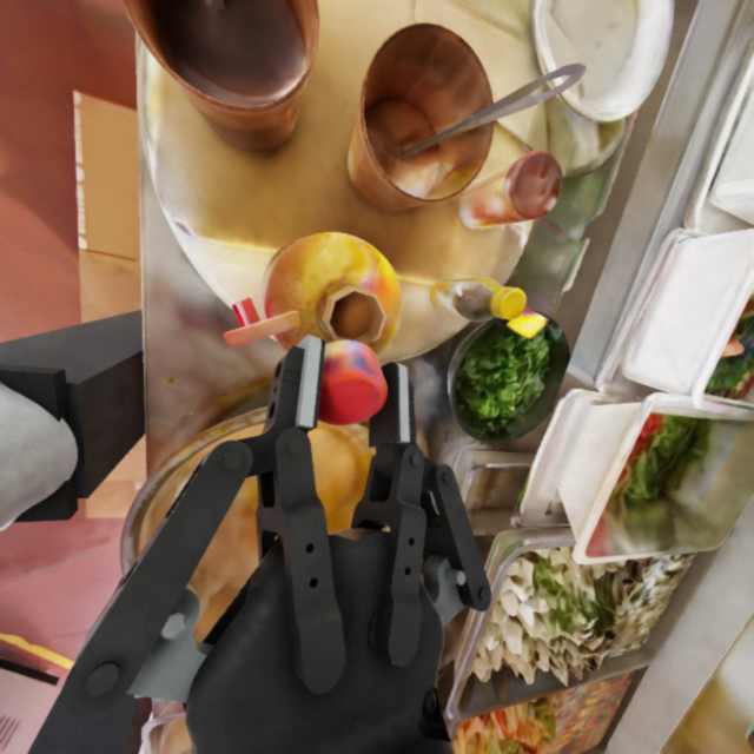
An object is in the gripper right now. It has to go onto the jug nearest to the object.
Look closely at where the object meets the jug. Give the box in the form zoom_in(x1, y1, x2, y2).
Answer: zoom_in(180, 210, 430, 460)
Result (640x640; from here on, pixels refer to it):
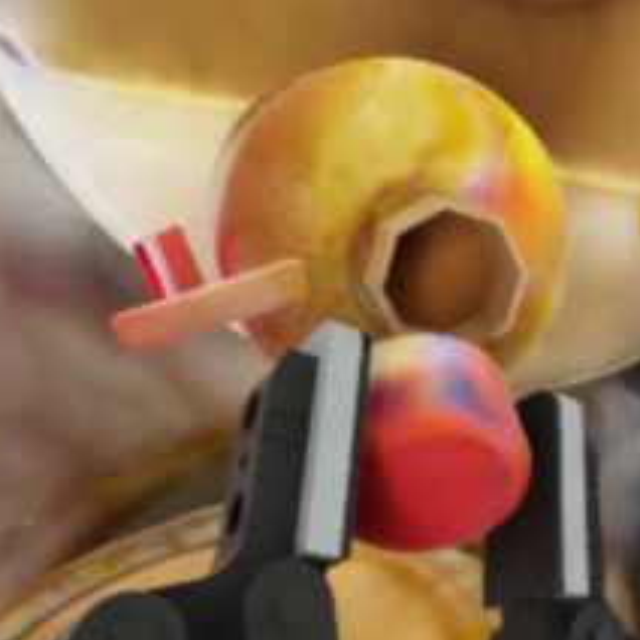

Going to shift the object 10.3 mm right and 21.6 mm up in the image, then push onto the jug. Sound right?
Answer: No. Swing the object's rear end 26 deg up in the image, pivoting on its leading end. Then make that move, and push it straight on.

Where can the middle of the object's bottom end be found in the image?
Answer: [412, 407]

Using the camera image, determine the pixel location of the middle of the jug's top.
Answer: [453, 282]

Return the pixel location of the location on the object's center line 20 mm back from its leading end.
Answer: [431, 486]

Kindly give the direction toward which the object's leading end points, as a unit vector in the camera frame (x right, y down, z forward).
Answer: [-0.24, -0.69, 0.68]

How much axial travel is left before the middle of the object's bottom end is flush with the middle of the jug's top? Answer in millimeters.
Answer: Unclear from nearly end-on: roughly 4 to 20 mm. A side view would help.

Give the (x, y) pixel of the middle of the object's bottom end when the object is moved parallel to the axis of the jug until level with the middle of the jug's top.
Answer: [404, 394]

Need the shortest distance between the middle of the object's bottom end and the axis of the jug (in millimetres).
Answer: 24.0 mm
